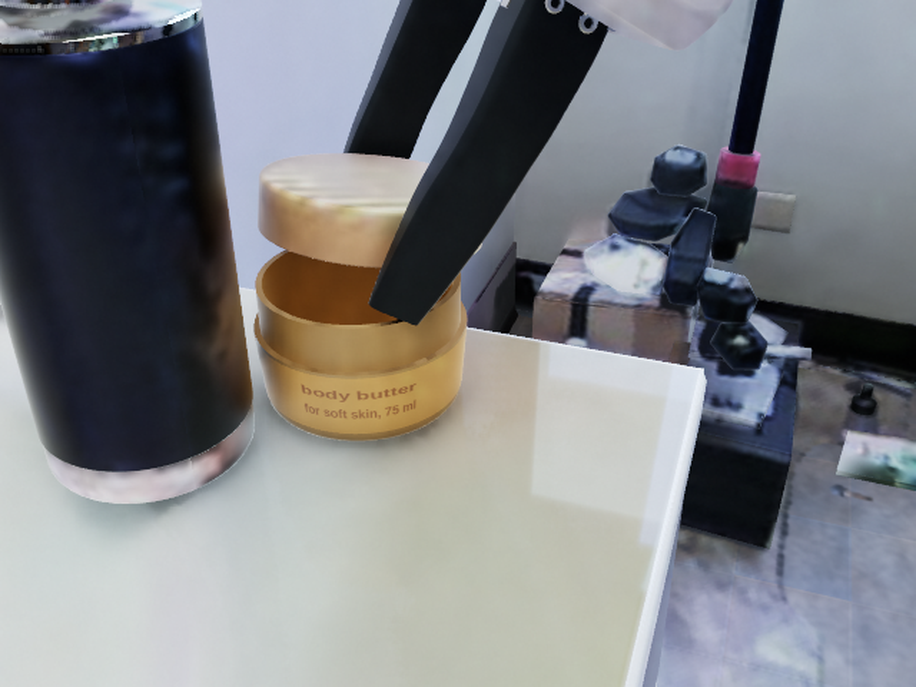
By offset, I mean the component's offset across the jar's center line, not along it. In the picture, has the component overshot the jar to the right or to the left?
It has overshot to the right.

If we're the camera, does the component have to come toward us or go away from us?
toward us

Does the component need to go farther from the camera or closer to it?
Closer to the camera, by 10.7 mm.

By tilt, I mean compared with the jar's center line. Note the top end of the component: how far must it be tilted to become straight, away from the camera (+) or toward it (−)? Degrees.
-8°

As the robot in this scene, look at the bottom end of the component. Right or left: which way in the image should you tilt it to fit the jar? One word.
right

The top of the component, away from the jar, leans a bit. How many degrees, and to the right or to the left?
7° to the right

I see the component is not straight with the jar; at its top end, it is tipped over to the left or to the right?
It is tipped to the right.
